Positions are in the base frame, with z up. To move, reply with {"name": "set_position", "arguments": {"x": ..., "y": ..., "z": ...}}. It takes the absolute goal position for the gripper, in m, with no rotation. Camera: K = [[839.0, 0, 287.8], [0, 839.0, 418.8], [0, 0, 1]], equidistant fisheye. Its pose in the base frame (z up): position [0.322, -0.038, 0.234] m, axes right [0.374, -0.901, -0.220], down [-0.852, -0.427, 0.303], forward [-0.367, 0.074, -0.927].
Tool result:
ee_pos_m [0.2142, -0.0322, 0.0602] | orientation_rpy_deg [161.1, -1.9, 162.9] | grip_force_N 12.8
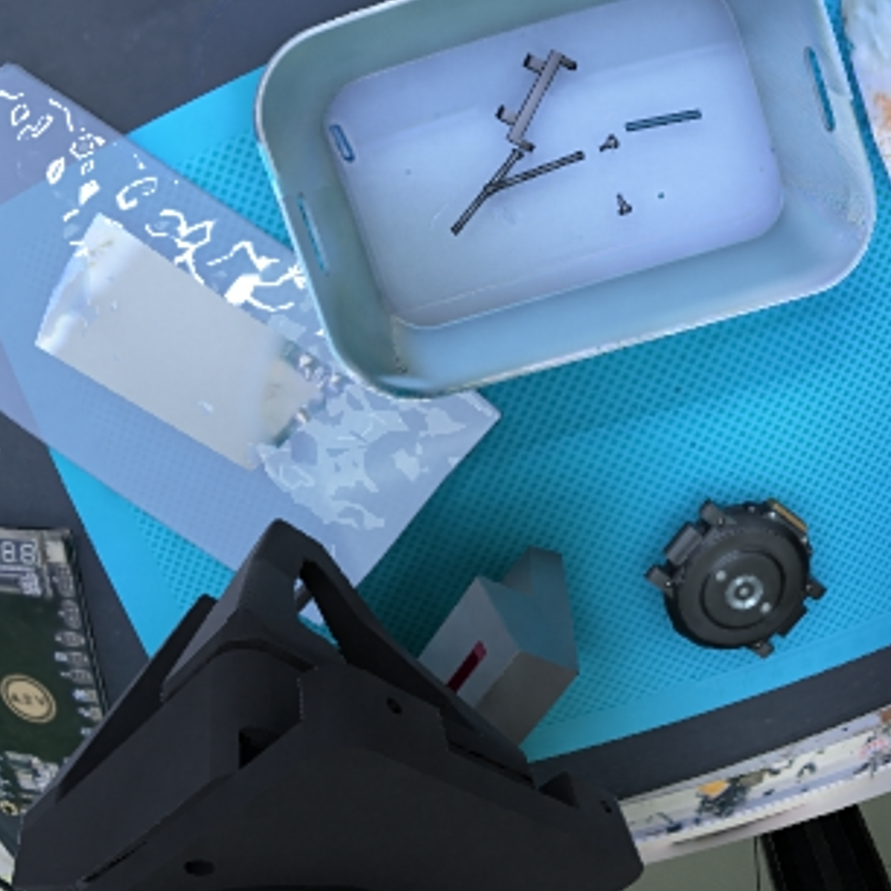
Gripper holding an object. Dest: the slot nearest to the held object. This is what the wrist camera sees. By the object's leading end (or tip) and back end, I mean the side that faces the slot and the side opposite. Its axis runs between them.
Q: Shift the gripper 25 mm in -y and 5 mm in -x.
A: {"name": "set_position", "arguments": {"x": 0.2092, "y": -0.0572, "z": 0.0602}}
